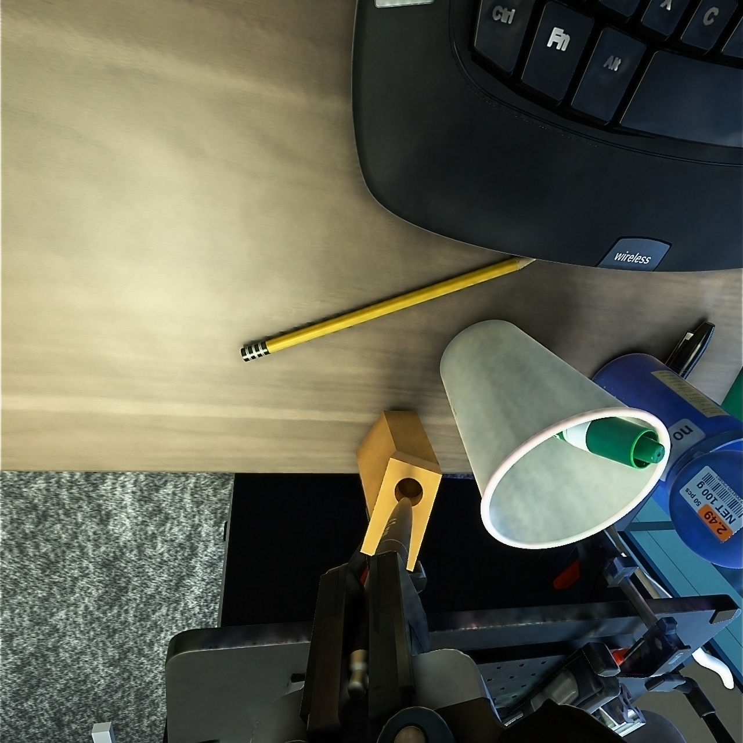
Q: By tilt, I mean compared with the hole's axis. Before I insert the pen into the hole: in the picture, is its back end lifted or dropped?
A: Dropped
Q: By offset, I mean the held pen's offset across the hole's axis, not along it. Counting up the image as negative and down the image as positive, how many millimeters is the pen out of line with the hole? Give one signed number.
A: +5 mm
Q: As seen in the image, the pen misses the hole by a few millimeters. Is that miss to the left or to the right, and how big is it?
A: To the left, 2 mm
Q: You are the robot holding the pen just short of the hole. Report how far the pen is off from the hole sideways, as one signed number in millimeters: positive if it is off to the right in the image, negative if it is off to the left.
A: -2 mm
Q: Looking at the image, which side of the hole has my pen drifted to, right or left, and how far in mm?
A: Left, 2 mm
